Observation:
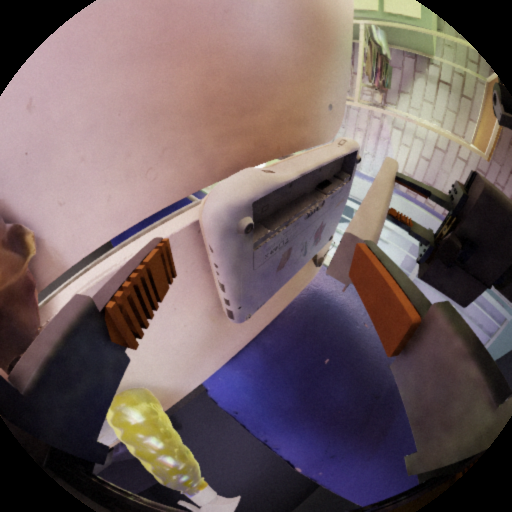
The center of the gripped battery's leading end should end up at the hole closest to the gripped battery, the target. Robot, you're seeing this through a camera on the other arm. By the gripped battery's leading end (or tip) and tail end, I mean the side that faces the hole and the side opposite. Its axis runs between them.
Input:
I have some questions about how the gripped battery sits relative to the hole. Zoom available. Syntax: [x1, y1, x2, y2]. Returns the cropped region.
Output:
[190, 80, 460, 350]
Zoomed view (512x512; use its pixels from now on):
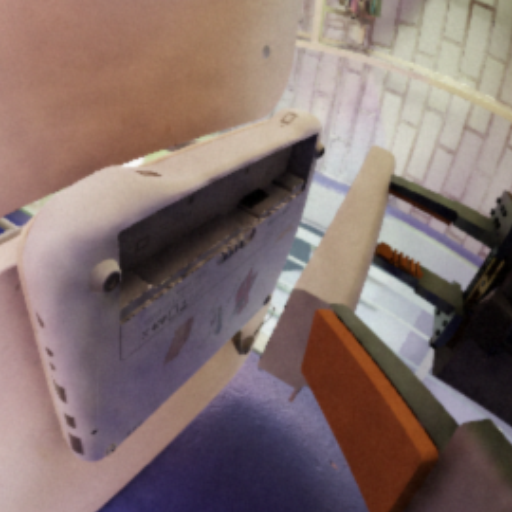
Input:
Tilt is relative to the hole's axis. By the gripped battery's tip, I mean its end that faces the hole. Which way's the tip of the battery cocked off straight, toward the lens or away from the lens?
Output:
Toward
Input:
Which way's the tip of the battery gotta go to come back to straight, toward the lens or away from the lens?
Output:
Away
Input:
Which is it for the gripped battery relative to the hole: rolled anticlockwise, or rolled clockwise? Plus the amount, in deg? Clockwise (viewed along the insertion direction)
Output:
clockwise, 1°
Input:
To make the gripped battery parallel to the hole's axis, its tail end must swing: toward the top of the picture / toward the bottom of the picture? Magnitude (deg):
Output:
0°
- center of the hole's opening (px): x=246, y=201
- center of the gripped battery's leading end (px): x=338, y=216
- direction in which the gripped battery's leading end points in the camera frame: [-0.79, -0.49, 0.37]
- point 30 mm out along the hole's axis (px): x=292, y=223
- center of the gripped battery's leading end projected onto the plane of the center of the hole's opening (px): x=256, y=179
